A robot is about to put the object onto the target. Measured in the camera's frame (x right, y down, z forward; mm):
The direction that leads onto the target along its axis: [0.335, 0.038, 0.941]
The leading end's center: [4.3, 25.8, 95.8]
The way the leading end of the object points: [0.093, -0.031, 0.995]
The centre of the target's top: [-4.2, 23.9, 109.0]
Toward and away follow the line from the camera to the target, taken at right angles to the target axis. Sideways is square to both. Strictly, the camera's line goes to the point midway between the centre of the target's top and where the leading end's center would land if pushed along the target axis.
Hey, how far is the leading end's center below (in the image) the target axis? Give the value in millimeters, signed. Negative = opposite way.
8.5
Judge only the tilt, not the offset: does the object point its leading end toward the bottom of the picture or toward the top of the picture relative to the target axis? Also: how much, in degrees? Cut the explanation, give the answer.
11° up
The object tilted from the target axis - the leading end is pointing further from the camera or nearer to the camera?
further
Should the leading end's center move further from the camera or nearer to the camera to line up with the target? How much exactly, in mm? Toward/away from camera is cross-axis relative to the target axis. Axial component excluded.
9.4 mm further
